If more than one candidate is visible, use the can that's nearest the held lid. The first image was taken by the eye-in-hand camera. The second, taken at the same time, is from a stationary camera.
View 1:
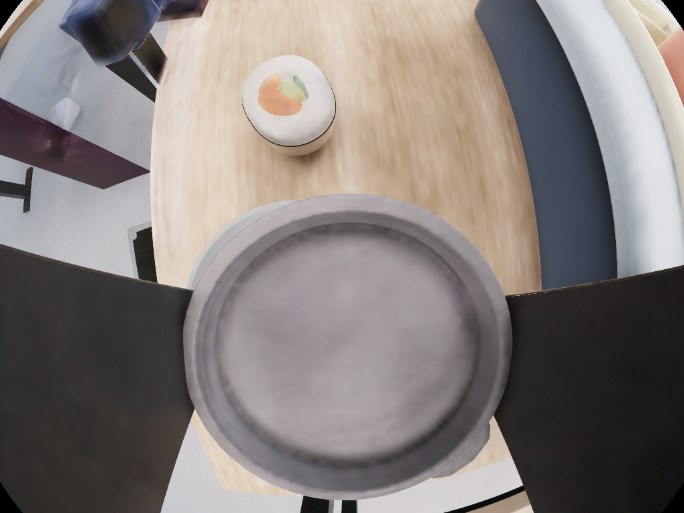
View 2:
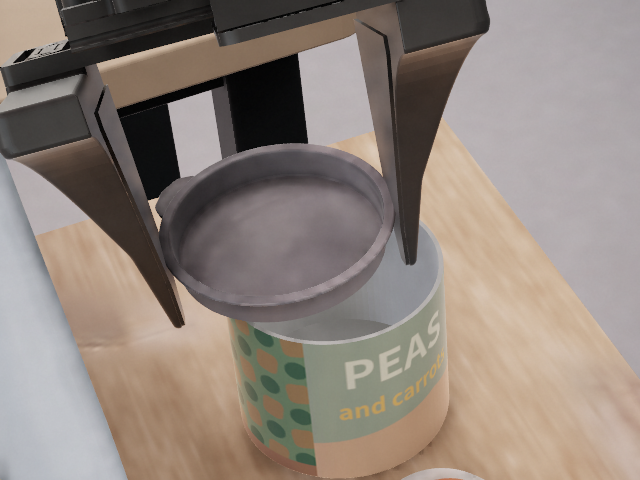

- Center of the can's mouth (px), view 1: (296, 332)
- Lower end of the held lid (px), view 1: (349, 360)
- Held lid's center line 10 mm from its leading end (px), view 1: (352, 380)
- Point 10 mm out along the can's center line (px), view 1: (287, 345)
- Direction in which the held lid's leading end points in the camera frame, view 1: [-0.03, -0.01, 1.00]
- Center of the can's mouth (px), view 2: (331, 267)
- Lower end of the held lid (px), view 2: (281, 247)
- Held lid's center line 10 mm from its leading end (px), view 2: (276, 221)
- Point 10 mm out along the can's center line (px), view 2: (328, 240)
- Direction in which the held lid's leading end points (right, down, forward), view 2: [0.14, 0.73, 0.67]
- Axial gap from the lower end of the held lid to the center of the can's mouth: 8.1 mm
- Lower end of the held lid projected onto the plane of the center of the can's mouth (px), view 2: (284, 268)
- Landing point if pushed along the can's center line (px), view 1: (349, 348)
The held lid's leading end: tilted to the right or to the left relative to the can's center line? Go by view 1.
Left
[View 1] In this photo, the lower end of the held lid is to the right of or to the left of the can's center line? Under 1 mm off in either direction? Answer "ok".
Right
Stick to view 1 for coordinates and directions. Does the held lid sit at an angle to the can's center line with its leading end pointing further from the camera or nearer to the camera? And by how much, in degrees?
2° further
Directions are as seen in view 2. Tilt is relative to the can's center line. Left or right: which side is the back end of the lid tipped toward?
Left
